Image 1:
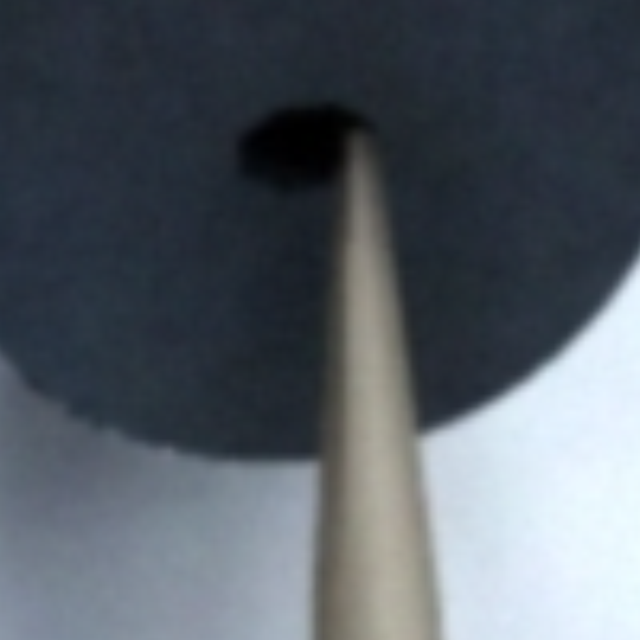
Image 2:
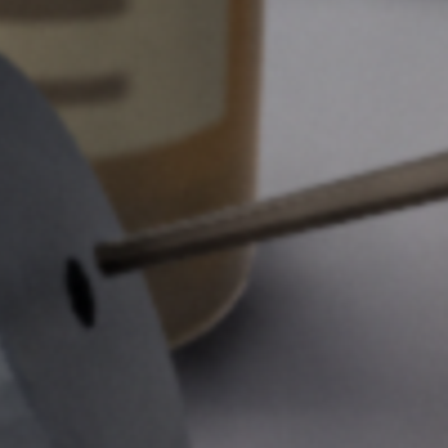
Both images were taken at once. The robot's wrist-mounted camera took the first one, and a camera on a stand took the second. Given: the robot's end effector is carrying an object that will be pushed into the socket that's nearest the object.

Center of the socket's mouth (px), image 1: [307, 148]
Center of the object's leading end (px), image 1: [358, 150]
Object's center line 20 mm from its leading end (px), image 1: [367, 385]
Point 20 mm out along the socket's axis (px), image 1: [367, 346]
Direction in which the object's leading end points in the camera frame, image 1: [-0.01, -0.68, 0.73]
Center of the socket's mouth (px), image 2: [80, 292]
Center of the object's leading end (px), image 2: [100, 261]
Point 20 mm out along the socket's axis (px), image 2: [307, 199]
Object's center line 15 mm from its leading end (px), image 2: [273, 217]
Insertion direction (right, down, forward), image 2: [-0.89, 0.35, 0.29]
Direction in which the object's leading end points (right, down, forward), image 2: [-0.91, 0.21, 0.37]
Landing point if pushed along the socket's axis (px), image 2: [78, 270]
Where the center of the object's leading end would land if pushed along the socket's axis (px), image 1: [352, 132]
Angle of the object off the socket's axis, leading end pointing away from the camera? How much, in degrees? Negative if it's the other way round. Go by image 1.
-3
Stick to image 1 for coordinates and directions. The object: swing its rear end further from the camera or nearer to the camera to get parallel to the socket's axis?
Nearer
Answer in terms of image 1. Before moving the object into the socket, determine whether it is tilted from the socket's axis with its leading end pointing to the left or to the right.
Right
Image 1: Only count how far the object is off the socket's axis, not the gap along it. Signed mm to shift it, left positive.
2.6 mm
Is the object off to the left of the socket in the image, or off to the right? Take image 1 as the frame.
It's off to the right.
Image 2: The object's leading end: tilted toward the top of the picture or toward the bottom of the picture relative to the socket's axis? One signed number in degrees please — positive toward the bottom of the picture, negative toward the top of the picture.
-8
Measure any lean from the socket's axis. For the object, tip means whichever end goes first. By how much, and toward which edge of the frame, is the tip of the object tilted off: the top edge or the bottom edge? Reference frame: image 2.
8° toward the top edge
